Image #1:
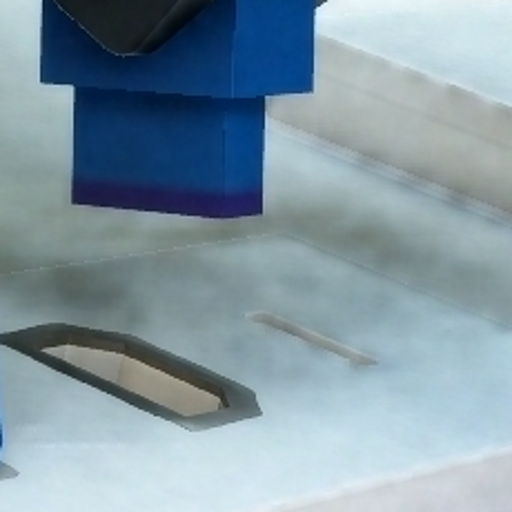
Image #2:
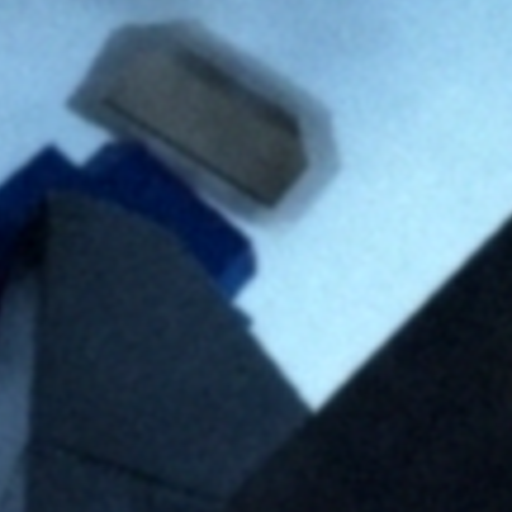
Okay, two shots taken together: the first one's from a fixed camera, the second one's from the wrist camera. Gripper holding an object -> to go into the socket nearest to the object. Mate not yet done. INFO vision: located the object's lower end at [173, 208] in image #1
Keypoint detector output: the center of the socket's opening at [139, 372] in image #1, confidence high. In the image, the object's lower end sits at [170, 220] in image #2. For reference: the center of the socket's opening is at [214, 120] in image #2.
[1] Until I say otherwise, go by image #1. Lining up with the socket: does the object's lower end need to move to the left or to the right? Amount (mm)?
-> 0 mm
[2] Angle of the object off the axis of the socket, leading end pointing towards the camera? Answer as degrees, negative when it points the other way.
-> 9
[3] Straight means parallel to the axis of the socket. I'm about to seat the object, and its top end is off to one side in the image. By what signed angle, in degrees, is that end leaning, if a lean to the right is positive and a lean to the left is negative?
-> -11°
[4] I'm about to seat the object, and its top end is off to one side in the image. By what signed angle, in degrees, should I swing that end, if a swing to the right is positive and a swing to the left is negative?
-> 11°
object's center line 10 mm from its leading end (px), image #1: [175, 93]
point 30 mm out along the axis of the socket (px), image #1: [213, 47]
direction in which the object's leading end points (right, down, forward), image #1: [-0.03, 0.99, 0.10]
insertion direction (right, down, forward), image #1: [-0.22, 0.94, 0.25]
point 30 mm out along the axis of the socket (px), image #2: [129, 333]
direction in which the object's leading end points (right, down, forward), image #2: [0.50, -0.42, 0.76]
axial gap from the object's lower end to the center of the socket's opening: 15 mm
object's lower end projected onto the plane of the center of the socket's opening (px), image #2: [210, 120]
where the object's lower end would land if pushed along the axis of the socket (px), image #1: [135, 371]
